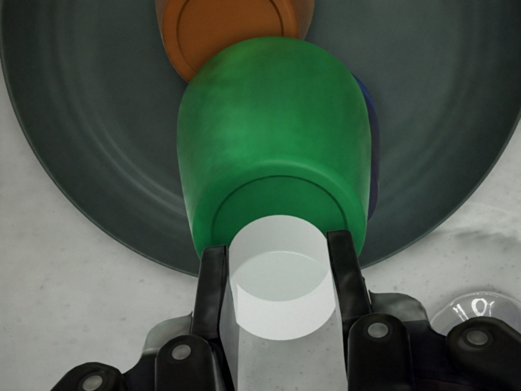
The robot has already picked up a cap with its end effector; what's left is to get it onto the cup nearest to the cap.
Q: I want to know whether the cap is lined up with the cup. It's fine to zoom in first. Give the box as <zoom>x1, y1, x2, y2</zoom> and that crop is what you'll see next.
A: <zoom>120, 20, 440, 340</zoom>
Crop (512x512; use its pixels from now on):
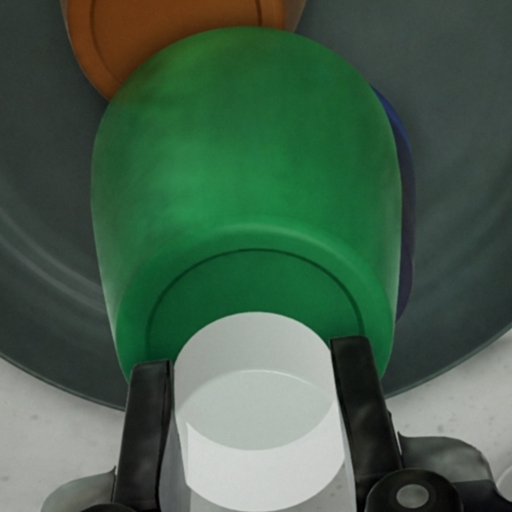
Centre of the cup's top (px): x=254, y=343
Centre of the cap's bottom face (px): x=254, y=383
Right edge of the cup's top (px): x=394, y=335
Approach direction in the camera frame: [-0.01, -0.48, 0.88]
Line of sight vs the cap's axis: 34°
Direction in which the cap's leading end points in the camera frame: [-0.01, -0.47, 0.88]
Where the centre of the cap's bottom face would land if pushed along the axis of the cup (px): x=253, y=359

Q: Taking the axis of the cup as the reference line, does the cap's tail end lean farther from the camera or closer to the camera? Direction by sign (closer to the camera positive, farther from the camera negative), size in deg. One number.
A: 1

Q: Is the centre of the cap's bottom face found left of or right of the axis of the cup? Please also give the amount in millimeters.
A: 0 mm

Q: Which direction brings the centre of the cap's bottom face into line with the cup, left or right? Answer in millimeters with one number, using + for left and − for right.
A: 0

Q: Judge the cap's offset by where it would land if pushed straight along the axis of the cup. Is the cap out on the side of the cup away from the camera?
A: Yes

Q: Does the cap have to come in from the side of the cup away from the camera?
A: Yes
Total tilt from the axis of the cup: 1°
